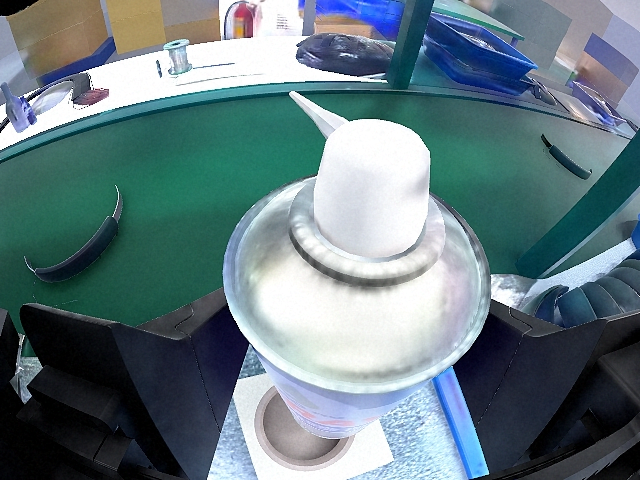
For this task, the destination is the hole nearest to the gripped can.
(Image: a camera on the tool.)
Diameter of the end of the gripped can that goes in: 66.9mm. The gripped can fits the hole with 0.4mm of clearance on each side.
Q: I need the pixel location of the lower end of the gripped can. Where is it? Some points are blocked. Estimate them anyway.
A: (334, 393)

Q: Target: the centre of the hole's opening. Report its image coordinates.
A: (306, 423)

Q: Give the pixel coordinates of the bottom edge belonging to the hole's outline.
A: (305, 466)

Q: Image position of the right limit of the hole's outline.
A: (351, 423)

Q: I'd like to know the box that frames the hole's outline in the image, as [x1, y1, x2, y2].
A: [259, 380, 351, 466]

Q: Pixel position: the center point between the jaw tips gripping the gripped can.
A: (342, 291)

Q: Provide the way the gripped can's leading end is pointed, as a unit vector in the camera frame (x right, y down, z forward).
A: [0.00, 0.66, 0.75]

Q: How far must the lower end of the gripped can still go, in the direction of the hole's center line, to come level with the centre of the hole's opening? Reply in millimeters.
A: Can't tell exactly when looking along the axis: probably 0 to 18 mm. A side view would help.

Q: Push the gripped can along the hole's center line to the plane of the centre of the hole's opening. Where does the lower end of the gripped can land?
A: (331, 394)

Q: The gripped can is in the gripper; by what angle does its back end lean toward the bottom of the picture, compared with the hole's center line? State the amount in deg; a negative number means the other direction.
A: -8

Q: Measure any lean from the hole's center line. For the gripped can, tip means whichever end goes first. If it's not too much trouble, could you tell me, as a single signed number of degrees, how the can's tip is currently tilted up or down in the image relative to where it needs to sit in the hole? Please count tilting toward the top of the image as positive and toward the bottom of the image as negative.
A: -8°

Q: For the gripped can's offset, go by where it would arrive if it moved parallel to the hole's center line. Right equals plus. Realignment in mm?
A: -19 mm

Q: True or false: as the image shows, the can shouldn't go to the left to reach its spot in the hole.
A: False

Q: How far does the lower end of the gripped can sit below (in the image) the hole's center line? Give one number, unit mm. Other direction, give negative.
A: -23

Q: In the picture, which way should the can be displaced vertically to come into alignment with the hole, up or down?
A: Down

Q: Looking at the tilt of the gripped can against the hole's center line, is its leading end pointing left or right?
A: right

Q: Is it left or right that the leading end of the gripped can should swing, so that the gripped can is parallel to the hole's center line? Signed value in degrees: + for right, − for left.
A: -6
